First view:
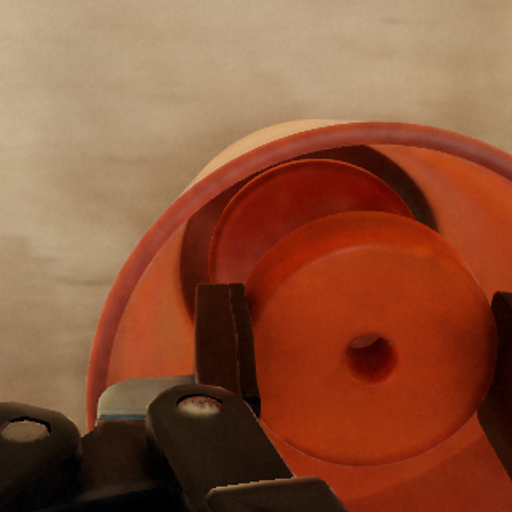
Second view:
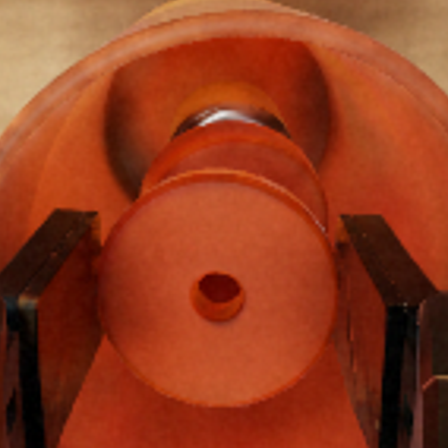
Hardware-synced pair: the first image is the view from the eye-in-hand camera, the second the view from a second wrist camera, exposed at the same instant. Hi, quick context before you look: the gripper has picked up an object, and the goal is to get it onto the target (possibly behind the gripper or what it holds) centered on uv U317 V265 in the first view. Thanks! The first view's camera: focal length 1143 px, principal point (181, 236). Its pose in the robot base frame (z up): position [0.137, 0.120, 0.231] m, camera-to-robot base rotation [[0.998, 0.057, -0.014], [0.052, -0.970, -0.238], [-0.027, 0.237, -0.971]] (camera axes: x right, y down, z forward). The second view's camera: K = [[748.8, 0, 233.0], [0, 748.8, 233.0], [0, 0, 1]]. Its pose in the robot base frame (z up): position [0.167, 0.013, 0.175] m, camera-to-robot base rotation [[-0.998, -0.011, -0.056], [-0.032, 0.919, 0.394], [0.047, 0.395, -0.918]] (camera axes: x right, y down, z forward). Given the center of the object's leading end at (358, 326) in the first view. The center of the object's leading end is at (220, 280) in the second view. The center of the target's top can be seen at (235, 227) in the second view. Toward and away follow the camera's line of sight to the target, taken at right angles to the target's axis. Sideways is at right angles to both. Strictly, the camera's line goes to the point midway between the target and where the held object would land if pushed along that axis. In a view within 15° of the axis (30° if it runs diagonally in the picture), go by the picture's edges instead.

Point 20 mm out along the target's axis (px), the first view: (328, 299)
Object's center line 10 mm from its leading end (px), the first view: (369, 356)
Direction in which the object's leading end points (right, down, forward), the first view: [-0.02, -0.36, 0.93]
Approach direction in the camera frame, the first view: [0.03, -0.24, 0.97]
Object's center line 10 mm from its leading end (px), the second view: (219, 302)
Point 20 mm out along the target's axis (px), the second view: (241, 272)
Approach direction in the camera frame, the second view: [-0.05, -0.39, 0.92]
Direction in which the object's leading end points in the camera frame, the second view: [0.00, -0.28, 0.96]
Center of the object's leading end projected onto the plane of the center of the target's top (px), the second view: (216, 218)
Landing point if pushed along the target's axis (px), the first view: (339, 277)
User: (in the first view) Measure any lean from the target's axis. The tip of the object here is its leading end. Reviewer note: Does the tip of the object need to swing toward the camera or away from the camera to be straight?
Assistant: The tip needs to swing 7.8° away from the camera.
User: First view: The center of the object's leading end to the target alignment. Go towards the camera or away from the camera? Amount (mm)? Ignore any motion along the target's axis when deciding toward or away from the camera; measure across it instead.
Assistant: 3.3 mm towards
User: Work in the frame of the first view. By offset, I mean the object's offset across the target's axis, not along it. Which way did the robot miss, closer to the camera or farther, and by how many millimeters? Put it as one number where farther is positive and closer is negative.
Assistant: +3.3 mm
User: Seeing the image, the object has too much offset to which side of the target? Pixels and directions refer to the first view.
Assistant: The right
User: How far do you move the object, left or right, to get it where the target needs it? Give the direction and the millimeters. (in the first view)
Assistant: 2.8 mm left
